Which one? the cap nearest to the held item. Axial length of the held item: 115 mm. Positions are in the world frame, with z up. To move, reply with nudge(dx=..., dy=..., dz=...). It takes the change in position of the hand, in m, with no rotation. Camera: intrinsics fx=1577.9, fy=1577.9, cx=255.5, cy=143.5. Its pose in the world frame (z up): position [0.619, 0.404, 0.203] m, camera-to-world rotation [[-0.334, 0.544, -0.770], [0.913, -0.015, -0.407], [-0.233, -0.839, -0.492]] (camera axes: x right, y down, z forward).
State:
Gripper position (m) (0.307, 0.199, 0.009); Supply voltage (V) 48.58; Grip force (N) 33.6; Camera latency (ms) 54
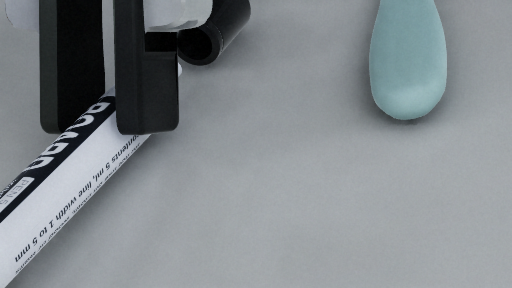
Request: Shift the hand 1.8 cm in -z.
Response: nudge(dx=0.000, dy=0.000, dz=-0.018)
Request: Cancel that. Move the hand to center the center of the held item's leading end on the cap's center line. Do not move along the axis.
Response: nudge(dx=0.000, dy=0.004, dz=0.004)
